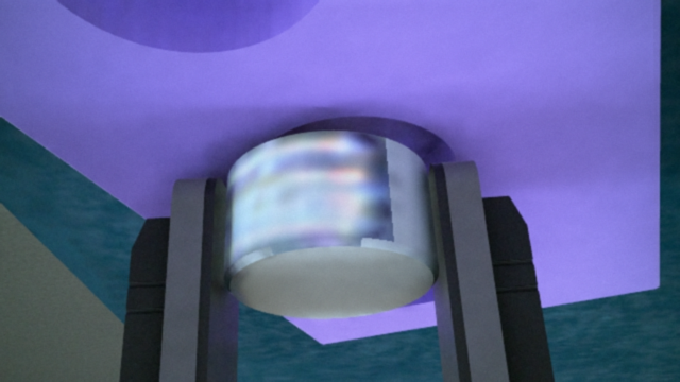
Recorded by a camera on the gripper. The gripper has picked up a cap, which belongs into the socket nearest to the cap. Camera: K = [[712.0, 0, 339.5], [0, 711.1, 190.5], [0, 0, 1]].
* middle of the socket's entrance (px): (354, 178)
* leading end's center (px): (328, 185)
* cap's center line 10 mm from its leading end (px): (330, 239)
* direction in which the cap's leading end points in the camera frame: [-0.05, -0.89, 0.46]
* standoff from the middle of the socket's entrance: 3.6 mm
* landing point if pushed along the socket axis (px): (327, 167)
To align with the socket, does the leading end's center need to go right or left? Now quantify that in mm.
4.5 mm right
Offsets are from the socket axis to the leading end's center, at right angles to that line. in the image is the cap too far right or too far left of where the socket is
too far left
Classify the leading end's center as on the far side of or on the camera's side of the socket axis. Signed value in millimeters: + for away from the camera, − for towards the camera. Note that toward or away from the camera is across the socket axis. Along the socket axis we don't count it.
-4.1
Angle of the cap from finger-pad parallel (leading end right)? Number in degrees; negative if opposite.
0
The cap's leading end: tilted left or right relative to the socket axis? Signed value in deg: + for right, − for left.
0
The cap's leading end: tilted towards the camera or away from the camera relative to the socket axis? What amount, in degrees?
2° towards
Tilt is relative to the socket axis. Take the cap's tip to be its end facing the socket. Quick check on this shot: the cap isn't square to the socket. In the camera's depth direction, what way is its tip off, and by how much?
Toward the camera, 2°
